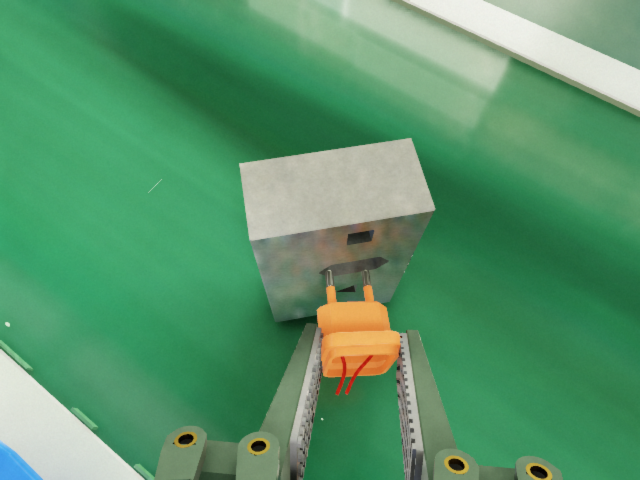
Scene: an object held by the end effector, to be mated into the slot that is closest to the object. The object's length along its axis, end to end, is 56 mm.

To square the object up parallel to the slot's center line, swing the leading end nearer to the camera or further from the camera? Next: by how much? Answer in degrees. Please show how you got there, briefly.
If it were straight, the object would be seen about 70° from end-on
It's seen about 61° from end-on
Its tail end leans 70 - 61 = 9° nearer to the camera, so its leading end points further from the camera
Answer: Nearer, 9°

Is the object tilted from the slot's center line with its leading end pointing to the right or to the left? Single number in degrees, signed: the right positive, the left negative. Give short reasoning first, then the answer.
Leading end at (346, 270)
50 mm back along its center line: (360, 375)
If it were straight, that would be at (371, 377)
The difference has a component of 9.6 px to the left
At about 2.36 px/mm, that's 9.6 / 2.36 = 4.1 mm
Its tail end leans asin(4.1 / 50) = 5° that way, so its leading end points to the right
Answer: 5

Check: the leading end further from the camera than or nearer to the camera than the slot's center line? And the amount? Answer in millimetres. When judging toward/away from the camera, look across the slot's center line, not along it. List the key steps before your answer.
Leading end at (346, 270), slot at (354, 267)
Gap along the axis ≈ 2.3 mm
Pushed straight in, it lands at (345, 266)
Its miss has a component of 2.6 px nearer to the camera
Scale that way ≈ 0.73 px/mm
Offset = 2.6 / 0.73 = 3.6 mm
Answer: Nearer, 3.6 mm

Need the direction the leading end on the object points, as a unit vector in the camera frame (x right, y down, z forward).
[-0.08, -0.83, 0.55]

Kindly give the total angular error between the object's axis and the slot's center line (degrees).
10°
